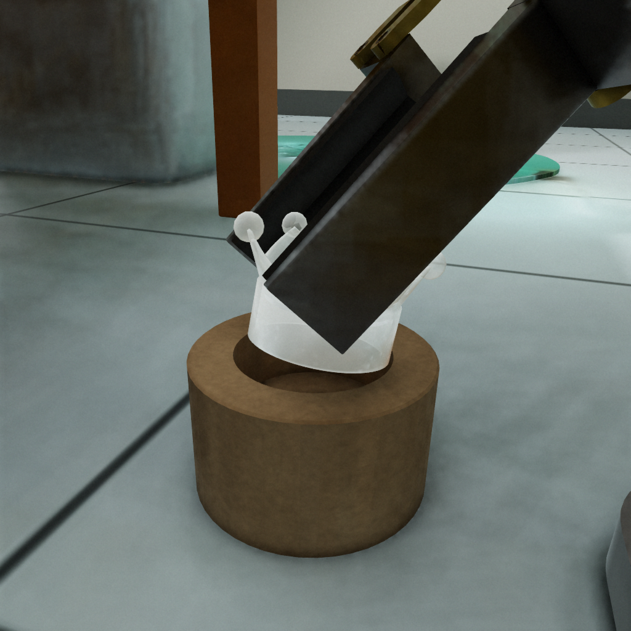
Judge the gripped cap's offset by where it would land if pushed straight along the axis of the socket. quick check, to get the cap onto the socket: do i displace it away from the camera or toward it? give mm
away from the camera, 6.3 mm
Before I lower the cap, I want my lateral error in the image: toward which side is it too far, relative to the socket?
The right.
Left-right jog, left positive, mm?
1.4 mm
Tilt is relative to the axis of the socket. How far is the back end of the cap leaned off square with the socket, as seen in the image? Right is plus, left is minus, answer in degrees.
10°
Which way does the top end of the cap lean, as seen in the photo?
Right
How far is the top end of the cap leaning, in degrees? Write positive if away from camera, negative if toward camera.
+8°
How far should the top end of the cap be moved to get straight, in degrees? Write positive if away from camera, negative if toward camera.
-8°
